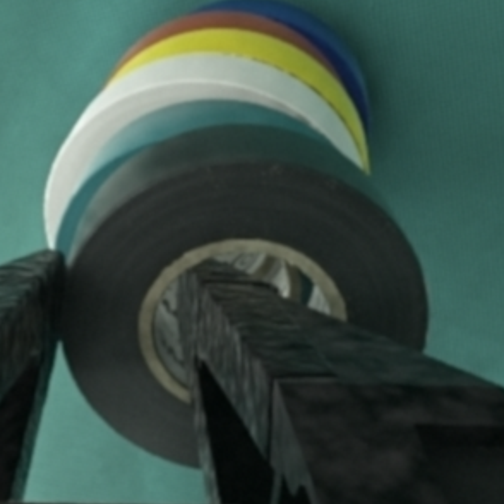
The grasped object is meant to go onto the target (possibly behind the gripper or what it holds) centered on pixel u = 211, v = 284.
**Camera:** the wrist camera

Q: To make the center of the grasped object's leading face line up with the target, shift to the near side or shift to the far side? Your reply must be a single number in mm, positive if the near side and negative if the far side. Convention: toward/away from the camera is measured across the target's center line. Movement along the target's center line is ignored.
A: -7.2
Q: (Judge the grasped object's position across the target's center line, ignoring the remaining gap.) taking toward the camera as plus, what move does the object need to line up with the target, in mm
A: -7.2 mm
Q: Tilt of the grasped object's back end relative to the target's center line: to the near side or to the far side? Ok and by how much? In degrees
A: near side, 5 degrees
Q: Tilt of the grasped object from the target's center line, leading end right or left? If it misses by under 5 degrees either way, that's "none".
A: left
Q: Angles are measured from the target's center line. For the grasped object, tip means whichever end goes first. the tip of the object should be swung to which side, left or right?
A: right
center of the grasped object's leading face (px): x=235, y=279
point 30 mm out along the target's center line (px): x=193, y=375
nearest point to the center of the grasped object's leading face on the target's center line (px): x=207, y=303
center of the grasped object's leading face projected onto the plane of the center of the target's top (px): x=238, y=260
